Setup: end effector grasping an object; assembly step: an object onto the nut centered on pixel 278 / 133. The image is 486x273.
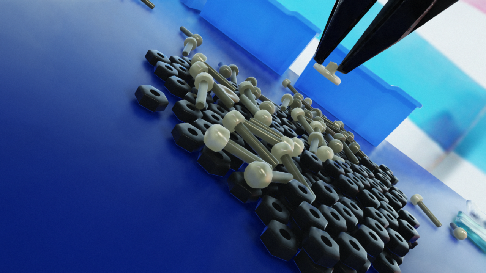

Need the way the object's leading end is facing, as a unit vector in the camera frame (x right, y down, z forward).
[-0.57, 0.75, 0.34]
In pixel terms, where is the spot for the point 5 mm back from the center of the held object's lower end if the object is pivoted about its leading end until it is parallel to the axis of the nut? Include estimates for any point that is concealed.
[334, 64]
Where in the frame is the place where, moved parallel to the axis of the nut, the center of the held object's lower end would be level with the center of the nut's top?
[281, 131]
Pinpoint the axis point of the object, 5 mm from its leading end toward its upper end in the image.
[334, 64]
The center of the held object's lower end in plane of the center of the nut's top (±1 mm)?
No
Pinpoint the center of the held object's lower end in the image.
[325, 76]
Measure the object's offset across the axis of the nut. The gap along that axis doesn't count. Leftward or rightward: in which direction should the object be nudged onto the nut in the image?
Leftward
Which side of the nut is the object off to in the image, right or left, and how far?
Right, 1 mm
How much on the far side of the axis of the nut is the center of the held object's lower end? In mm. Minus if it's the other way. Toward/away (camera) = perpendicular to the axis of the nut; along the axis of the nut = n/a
5
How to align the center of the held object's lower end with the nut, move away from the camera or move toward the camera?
Toward
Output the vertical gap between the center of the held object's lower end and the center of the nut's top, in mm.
26 mm
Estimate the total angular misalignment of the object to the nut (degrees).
0.8°
